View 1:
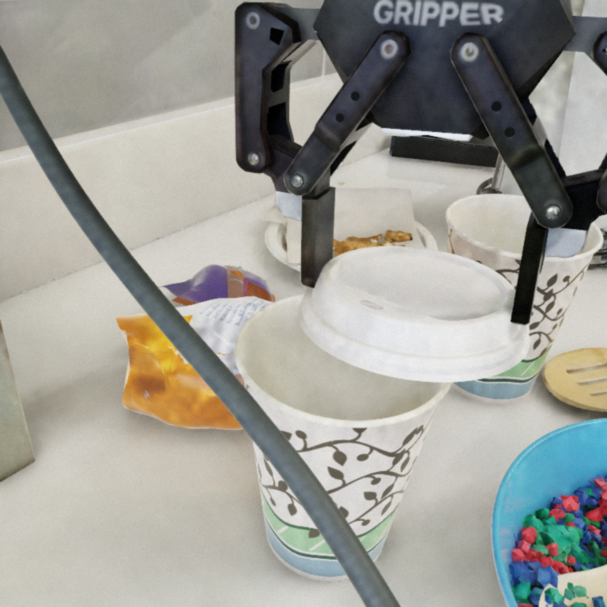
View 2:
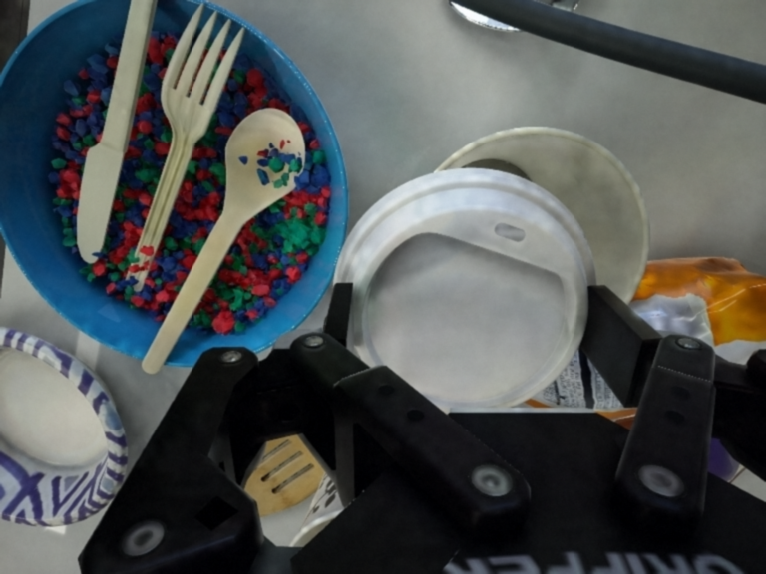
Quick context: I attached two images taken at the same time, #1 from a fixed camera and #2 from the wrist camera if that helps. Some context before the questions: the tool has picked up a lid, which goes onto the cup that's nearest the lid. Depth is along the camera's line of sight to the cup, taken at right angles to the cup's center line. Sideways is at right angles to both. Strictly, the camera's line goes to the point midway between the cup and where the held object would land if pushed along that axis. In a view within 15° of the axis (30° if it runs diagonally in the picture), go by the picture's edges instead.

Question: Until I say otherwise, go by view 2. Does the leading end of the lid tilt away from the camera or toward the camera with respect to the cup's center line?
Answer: toward

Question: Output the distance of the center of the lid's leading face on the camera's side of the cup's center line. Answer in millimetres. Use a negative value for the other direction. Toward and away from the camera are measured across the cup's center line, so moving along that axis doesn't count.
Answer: -1.1

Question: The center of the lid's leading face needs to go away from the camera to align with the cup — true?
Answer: no
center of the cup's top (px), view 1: (344, 347)
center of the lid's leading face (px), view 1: (411, 319)
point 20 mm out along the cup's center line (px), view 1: (348, 306)
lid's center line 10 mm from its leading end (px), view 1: (414, 297)
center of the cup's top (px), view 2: (524, 253)
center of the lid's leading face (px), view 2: (462, 299)
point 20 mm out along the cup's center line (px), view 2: (536, 267)
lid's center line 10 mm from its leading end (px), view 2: (465, 311)
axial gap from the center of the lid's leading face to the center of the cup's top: 12.0 mm
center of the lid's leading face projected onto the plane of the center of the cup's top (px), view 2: (459, 289)
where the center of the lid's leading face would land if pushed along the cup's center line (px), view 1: (407, 343)

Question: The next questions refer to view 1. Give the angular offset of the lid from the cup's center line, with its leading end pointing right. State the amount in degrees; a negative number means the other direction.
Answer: 1
